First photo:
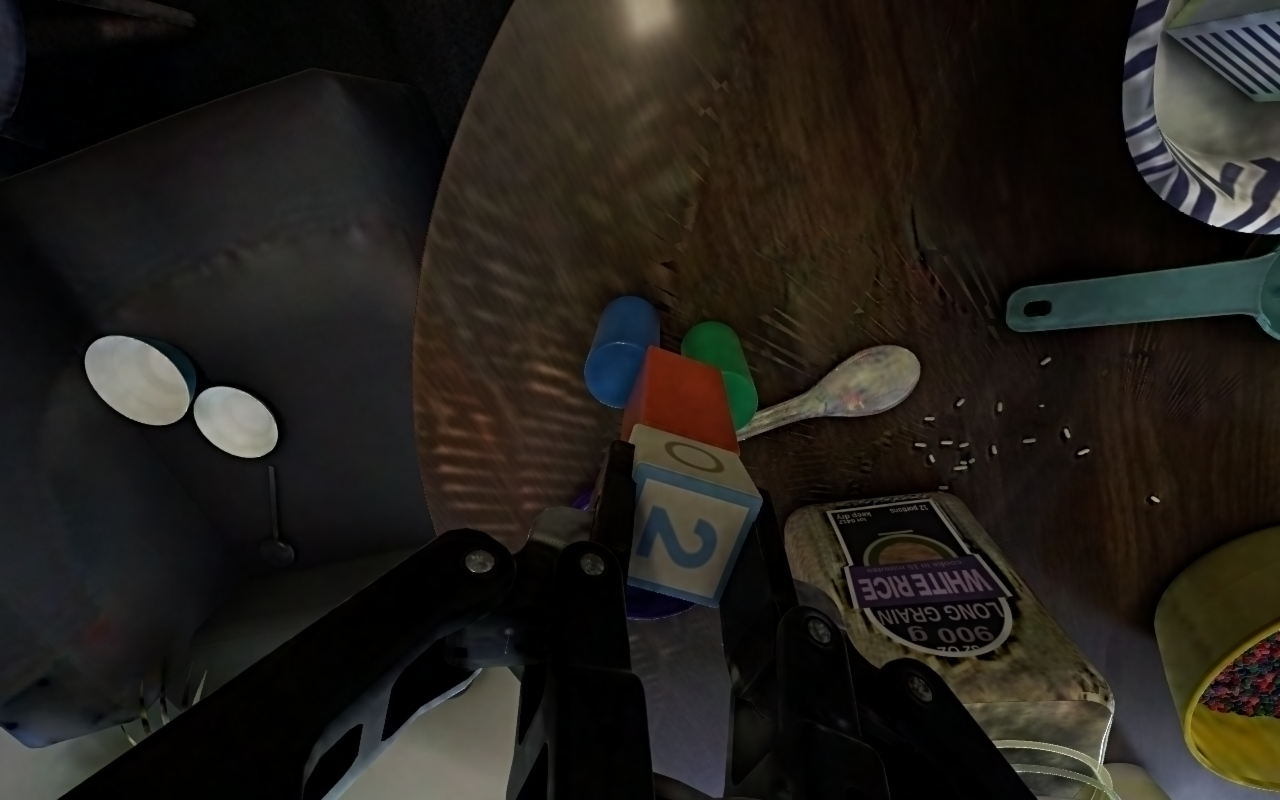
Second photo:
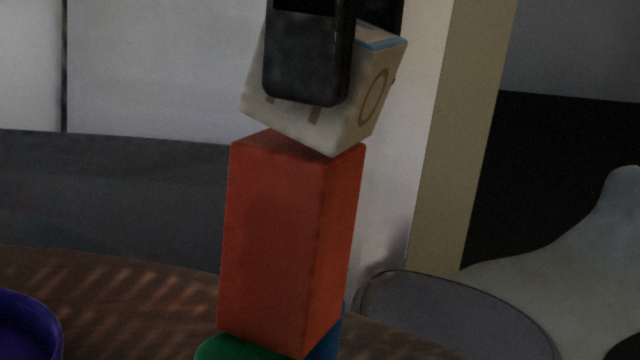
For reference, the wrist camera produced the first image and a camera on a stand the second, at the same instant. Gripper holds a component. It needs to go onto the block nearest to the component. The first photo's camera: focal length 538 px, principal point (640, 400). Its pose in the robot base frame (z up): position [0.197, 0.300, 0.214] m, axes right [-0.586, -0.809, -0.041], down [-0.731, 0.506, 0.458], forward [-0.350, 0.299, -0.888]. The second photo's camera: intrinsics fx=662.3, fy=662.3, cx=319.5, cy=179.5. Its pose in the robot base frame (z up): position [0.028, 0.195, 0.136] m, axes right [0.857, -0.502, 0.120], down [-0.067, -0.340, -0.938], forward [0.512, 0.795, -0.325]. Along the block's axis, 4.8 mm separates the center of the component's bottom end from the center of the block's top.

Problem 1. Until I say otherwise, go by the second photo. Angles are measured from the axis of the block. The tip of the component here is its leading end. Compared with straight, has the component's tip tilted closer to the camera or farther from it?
Farther from the camera.
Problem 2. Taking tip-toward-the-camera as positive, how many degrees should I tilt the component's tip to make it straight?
5 degrees
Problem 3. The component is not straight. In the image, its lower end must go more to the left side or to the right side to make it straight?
right
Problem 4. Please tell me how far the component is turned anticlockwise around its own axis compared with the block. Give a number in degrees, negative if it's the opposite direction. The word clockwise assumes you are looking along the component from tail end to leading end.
1
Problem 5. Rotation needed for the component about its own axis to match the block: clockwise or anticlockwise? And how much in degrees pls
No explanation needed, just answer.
Clockwise, 1 deg
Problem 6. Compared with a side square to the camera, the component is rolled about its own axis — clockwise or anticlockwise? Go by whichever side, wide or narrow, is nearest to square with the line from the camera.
Clockwise
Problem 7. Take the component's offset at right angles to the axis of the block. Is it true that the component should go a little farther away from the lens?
No
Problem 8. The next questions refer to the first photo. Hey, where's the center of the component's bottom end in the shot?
(669, 485)
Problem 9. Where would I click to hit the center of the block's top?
(674, 477)
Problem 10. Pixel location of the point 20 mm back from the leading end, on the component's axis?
(676, 518)
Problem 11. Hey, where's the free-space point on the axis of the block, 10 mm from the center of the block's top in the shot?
(675, 499)
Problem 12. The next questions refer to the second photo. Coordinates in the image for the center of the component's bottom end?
(306, 124)
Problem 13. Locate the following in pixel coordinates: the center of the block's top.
(301, 142)
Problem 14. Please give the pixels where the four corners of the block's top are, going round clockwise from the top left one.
(228, 140), (279, 122), (368, 143), (327, 166)
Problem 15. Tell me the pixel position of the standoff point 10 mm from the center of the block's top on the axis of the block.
(305, 107)
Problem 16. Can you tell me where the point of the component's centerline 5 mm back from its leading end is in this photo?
(312, 108)
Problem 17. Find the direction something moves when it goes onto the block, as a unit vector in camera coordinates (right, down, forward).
[-0.12, 0.94, 0.33]
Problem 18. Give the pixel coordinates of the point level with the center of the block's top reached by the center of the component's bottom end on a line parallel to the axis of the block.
(304, 140)
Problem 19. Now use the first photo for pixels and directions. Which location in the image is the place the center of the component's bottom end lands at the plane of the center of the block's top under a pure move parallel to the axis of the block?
(669, 475)
